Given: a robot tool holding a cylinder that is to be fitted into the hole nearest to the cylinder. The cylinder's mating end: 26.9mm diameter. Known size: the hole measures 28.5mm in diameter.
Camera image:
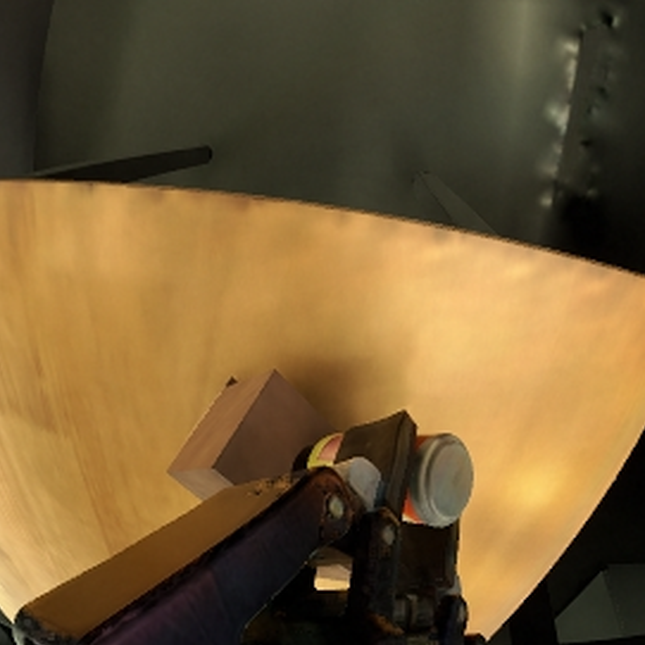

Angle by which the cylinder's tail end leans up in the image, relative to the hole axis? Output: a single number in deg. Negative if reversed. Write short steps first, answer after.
Leading end at (334, 470)
50 mm back along its center line: (451, 480)
If it were straight, that would be at (455, 454)
The difference has a component of 24.8 px down in the image
At about 3.46 px/mm, that's 24.8 / 3.46 = 7.2 mm
Its tail end leans asin(7.2 / 50) = 8° that way, so its leading end points up in the image
Answer: -8

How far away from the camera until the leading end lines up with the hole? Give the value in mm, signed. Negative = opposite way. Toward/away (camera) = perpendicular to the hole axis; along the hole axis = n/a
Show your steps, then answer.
Leading end at (334, 470), hole at (321, 481)
Gap along the axis ≈ 2.8 mm
Pushed straight in, it lands at (329, 471)
Its miss has a component of 8.6 px away from the camera
Scale that way ≈ 2.03 px/mm
Offset = 8.6 / 2.03 = 4.2 mm
Answer: -4.2

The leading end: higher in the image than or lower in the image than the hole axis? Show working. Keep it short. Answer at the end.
Leading end at (334, 470), hole at (321, 481)
Gap along the axis ≈ 2.8 mm
Pushed straight in, it lands at (329, 471)
Its miss has a component of 9.7 px up in the image
Scale that way ≈ 2.73 px/mm
Offset = 9.7 / 2.73 = 3.6 mm
Answer: higher
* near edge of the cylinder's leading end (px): (304, 472)
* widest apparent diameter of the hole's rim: 78 px
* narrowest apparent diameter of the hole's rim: 59 px
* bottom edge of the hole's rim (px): (325, 520)
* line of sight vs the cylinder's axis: 41°
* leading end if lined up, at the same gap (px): (327, 481)
